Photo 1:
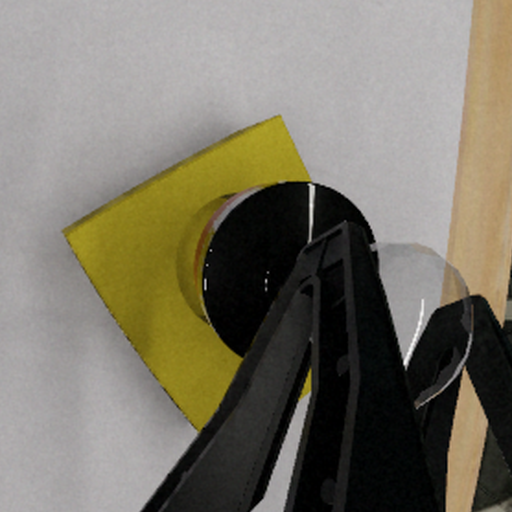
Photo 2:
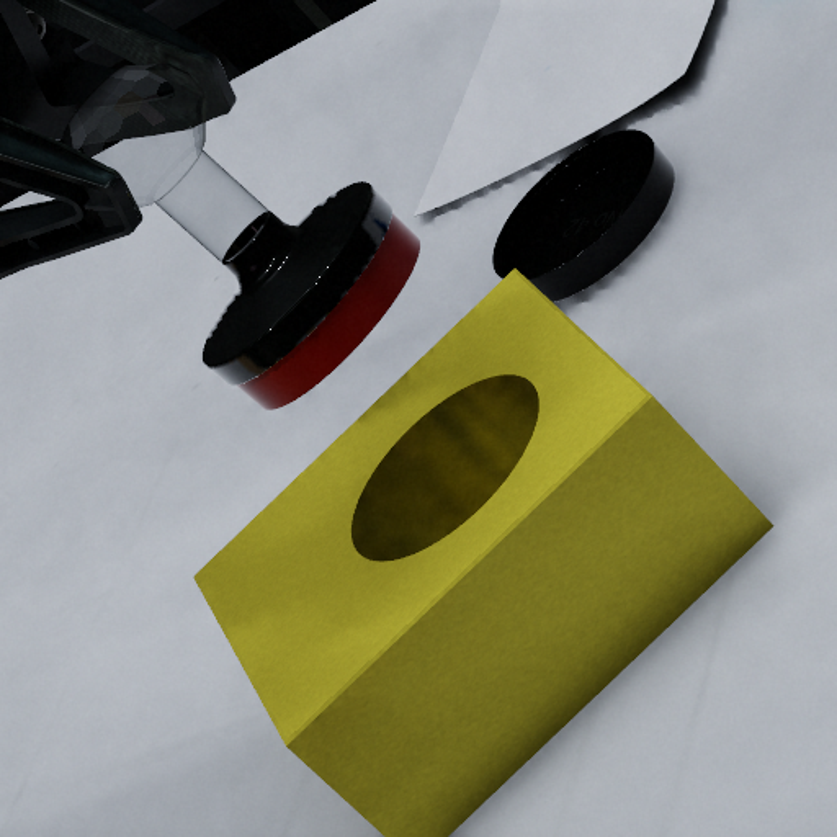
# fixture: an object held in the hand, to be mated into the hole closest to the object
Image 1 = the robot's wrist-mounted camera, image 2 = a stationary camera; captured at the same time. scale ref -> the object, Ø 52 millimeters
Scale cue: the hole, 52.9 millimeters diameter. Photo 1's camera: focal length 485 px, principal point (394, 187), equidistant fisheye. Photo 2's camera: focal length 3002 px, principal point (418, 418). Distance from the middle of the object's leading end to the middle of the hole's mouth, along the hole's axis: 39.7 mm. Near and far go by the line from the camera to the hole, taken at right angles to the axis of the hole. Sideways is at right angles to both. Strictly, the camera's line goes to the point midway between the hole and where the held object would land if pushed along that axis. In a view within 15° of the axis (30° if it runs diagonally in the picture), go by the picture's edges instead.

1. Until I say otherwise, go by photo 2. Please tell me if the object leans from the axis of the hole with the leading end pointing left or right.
Right

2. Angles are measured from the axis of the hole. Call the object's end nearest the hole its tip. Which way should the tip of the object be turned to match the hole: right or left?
Left

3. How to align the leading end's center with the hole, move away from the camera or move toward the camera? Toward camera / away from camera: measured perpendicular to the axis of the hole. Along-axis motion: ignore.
Toward

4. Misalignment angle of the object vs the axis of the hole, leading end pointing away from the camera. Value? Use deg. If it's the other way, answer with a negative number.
-8
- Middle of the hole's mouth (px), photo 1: (244, 263)
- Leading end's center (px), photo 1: (275, 266)
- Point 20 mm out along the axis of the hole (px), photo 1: (267, 268)
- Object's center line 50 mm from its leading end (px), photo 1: (367, 316)
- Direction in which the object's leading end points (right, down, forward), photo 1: [-0.58, -0.07, 0.81]
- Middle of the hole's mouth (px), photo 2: (443, 466)
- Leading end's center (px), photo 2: (339, 321)
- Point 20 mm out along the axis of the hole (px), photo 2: (385, 407)
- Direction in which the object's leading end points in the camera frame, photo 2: [0.71, 0.64, 0.29]
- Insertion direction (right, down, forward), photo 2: [0.64, 0.65, 0.42]
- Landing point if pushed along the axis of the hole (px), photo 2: (456, 441)
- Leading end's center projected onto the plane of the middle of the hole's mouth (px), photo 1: (226, 257)

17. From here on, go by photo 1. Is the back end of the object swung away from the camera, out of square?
No

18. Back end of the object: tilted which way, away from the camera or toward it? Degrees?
Toward the camera, 3°
